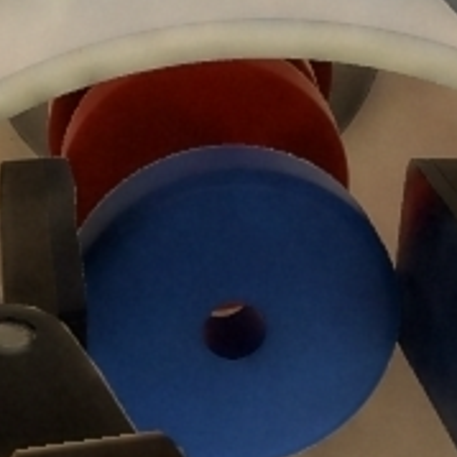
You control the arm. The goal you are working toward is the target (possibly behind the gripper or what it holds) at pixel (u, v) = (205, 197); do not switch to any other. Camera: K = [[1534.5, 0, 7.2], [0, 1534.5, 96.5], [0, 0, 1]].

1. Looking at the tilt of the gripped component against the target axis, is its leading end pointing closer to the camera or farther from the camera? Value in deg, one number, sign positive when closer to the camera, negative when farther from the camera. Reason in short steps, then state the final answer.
If it were straight, the gripped component would be seen about 33° from end-on
It's seen about 29° from end-on
Its tail end leans 33 - 29 = 4° closer to the camera, so its leading end points farther from the camera
Answer: -4

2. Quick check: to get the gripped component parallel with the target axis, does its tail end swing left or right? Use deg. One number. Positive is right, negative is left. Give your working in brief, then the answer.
Leading end at [220, 288]
10 mm back along its center line: [235, 332]
If it were straight, that would be at [228, 339]
The difference has a component of 7.6 px right
At about 9.26 px/mm, that's 7.6 / 9.26 = 0.8 mm
Its tail end leans asin(0.8 / 10) = 5° that way, so its leading end points left
Answer: -5

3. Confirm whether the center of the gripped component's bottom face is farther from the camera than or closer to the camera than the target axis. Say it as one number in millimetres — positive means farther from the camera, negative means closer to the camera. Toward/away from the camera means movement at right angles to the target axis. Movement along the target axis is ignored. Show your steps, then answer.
Leading end at [220, 288], target at [205, 197]
Gap along the axis ≈ 22.1 mm
Pushed straight on, it lands at [205, 193]
Its miss has a component of 3.1 px closer to the camera
Scale that way ≈ 6.81 px/mm
Offset = 3.1 / 6.81 = 0.5 mm
Answer: -0.5

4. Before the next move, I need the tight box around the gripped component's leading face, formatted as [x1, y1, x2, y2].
[59, 139, 380, 427]

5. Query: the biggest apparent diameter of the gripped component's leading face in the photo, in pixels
323

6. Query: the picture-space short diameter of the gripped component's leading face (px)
283

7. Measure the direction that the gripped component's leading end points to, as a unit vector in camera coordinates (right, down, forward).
[-0.03, -0.35, 0.94]

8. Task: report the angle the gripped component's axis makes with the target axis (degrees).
6
